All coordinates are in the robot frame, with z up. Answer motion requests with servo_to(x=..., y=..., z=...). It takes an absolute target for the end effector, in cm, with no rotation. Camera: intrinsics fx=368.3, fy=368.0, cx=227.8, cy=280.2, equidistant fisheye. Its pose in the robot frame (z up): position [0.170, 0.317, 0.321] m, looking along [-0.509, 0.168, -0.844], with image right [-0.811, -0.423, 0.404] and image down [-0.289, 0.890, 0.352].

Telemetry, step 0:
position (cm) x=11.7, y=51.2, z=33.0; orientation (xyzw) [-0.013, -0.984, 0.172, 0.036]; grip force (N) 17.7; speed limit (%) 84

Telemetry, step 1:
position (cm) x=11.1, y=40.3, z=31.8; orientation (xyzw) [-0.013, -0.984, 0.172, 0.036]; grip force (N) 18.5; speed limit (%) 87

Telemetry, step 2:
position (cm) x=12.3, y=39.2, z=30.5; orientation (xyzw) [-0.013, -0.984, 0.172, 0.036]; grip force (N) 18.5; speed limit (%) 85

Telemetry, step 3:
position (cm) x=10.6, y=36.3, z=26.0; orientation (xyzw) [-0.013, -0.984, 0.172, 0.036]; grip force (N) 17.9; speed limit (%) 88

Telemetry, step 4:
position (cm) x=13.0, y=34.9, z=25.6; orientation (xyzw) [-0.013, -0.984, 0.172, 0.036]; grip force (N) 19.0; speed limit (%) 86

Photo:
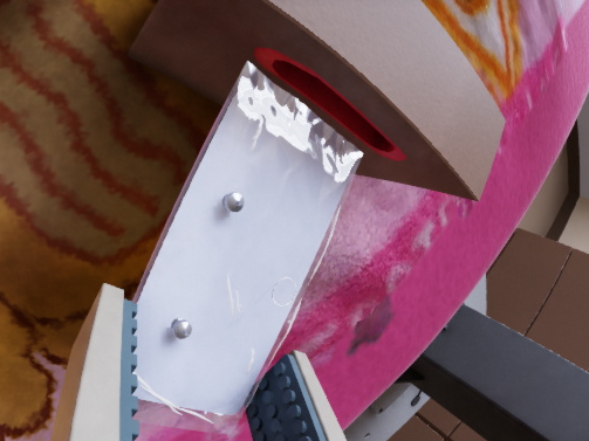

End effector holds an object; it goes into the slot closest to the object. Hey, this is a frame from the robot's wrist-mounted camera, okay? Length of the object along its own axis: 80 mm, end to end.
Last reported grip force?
19.0 N
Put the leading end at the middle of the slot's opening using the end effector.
servo_to(x=12.2, y=34.4, z=25.5)
